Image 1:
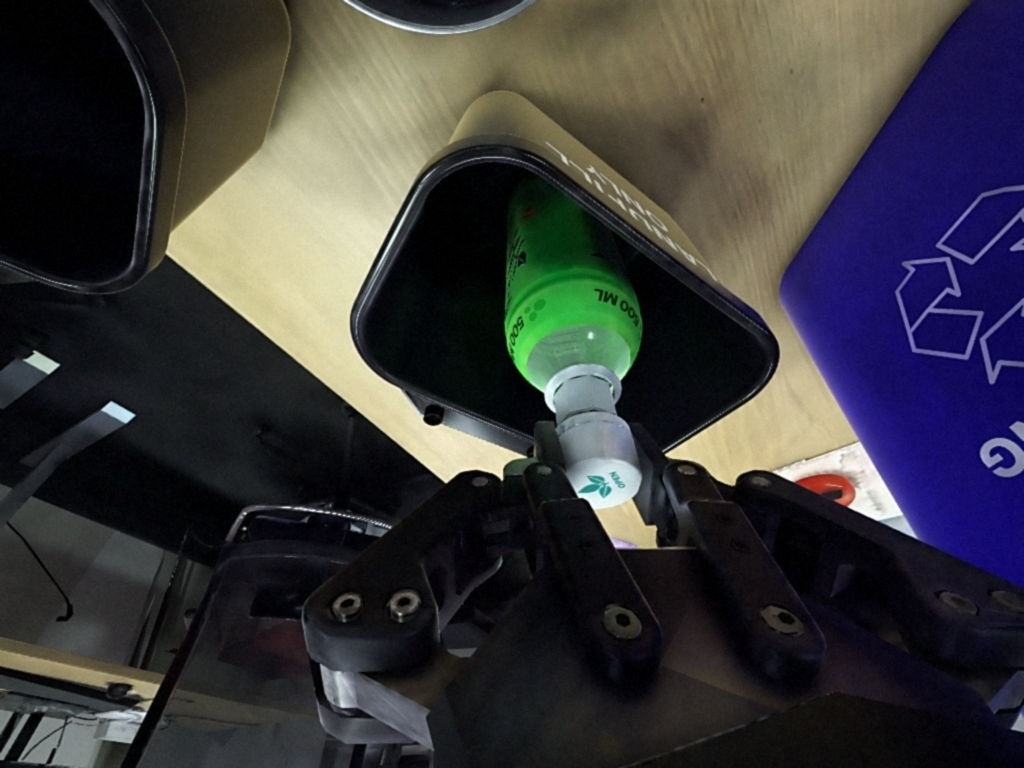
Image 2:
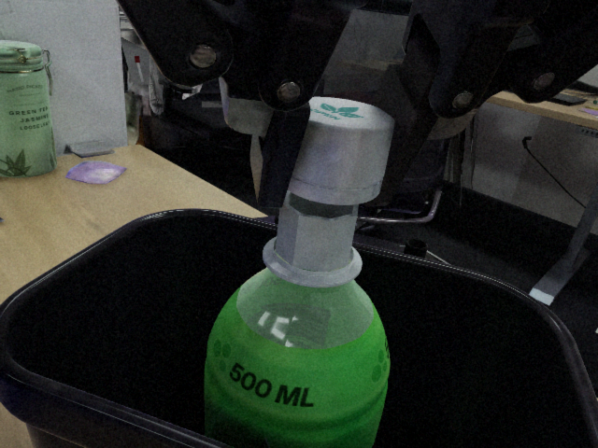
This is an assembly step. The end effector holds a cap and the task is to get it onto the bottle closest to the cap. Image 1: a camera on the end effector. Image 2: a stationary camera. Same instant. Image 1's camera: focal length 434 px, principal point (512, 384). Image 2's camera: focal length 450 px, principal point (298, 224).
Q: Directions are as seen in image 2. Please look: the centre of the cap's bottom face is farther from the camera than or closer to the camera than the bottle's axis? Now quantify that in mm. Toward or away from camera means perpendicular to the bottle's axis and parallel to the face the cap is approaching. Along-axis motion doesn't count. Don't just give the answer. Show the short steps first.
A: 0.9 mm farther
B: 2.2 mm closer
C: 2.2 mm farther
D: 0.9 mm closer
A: Image 2: leading end at (329, 182), bottle at (320, 202)
Image 1: leading end at (590, 439), bottle at (588, 428)
Let g be the gap along the axis, d the offset away from image 2's camera, and s the offset to the right in image 2
s ≈ 1.7 mm
In image 2 it looks 6.1 mm out along the axis: 0.91 g + 0.4 d = 6.1
In image 1 it looks -0.1 mm across the axis (right is positive): -0.58 d - 0.82 s = -0.1
Solving: g = 7.7 mm, d = -2.2 mm
Answer: B
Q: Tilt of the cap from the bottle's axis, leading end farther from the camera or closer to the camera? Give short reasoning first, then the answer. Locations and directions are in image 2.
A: If it were straight, the cap would be seen about 69° from end-on
It's seen about 67° from end-on
Its tail end leans 69 - 67 = 2° closer to the camera, so its leading end points farther from the camera
Answer: farther
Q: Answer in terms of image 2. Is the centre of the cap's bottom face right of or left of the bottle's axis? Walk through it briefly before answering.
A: Leading end at (329, 182), bottle at (320, 202)
Gap along the axis ≈ 7.7 mm
Pushed straight on, it lands at (325, 206)
Its miss has a component of 5.8 px right
Scale that way ≈ 3.36 px/mm
Offset = 5.8 / 3.36 = 1.7 mm
Answer: right
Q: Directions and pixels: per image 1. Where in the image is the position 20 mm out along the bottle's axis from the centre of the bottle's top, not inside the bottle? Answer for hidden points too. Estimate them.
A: (595, 471)
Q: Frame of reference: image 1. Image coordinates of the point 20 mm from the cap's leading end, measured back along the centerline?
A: (598, 484)
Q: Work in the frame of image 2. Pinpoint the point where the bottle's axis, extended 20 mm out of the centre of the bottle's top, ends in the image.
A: (329, 137)
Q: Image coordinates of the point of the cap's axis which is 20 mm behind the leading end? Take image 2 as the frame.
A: (340, 113)
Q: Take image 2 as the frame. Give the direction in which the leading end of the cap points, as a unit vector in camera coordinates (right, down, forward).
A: [-0.11, 0.87, 0.49]
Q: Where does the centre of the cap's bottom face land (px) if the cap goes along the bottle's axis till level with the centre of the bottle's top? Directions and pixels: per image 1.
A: (587, 423)
